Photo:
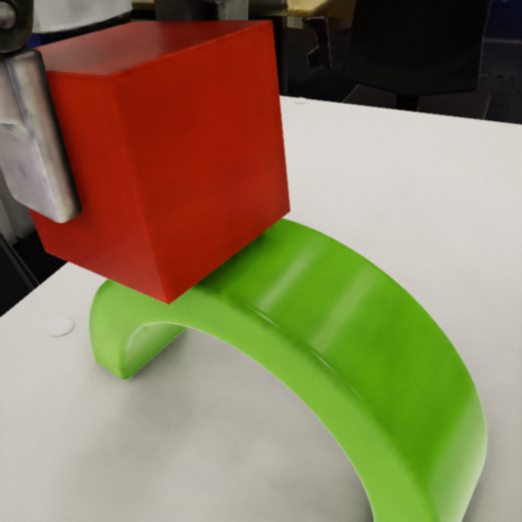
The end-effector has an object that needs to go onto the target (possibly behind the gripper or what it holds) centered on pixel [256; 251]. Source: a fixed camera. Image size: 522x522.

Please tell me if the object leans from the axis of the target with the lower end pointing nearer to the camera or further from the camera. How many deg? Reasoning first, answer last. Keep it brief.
Lower end at (170, 231)
50 mm back along its center line: (126, 48)
If it were straight, that would be at (139, 50)
The difference has a component of 4.5 px further from the camera
At about 1.16 px/mm, that's 4.5 / 1.16 = 3.9 mm
Its rear end leans asin(3.9 / 50) = 4° that way, so its lower end points nearer to the camera
Answer: 4° nearer
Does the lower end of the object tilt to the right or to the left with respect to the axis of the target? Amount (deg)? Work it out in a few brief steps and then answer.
Lower end at (170, 231)
50 mm back along its center line: (126, 48)
If it were straight, that would be at (139, 50)
The difference has a component of 13.9 px to the left
At about 4.36 px/mm, that's 13.9 / 4.36 = 3.2 mm
Its rear end leans asin(3.2 / 50) = 4° that way, so its lower end points to the right
Answer: 4° right
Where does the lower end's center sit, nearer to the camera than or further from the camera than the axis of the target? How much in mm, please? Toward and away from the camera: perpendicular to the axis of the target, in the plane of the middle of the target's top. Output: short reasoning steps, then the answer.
Lower end at (170, 231), target at (256, 251)
Gap along the axis ≈ 4.4 mm
Pushed straight on, it lands at (172, 244)
Its miss has a component of 16.5 px further from the camera
Scale that way ≈ 1.99 px/mm
Offset = 16.5 / 1.99 = 8.3 mm
Answer: 8.3 mm further
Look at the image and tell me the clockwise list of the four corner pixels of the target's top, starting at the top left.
(176, 274), (262, 208), (329, 230), (249, 307)
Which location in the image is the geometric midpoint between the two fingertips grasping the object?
(139, 174)
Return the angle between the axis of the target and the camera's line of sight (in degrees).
54
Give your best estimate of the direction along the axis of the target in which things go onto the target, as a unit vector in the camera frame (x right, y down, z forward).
[0.04, 0.80, 0.60]
